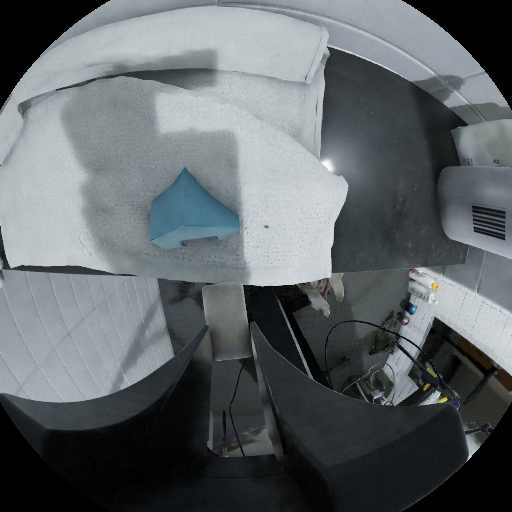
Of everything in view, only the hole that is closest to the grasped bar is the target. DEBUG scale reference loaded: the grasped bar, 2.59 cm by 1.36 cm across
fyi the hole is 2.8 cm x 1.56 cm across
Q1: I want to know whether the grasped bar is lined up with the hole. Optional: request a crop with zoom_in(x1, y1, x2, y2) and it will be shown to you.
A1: zoom_in(140, 210, 320, 390)
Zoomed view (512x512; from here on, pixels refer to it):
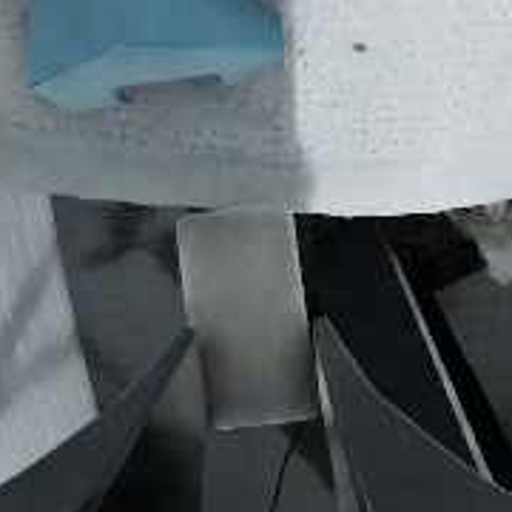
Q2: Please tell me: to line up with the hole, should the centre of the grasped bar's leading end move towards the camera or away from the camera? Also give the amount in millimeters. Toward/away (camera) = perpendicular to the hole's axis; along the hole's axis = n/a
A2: Unclear from this view: probably between 2.0 mm away and 13.0 mm away. A closer look or another angle would help.
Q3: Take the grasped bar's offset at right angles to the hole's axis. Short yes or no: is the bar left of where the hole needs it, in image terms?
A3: No
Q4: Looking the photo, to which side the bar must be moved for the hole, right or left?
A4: Left
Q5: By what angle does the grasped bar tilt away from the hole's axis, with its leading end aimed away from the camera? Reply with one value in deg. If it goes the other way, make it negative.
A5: 3
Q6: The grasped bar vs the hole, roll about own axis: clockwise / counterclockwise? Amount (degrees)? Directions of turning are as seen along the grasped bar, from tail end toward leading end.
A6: 1° clockwise
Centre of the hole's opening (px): (167, 89)
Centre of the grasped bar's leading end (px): (234, 210)
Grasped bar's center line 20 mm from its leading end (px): (245, 299)
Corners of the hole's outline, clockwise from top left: (102, 89), (220, 73), (229, 90), (122, 104)
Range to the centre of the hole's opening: 14.0 cm
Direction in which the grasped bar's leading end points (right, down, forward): [-0.15, -0.96, 0.22]
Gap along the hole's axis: 30.4 mm
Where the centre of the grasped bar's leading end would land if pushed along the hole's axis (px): (220, 79)
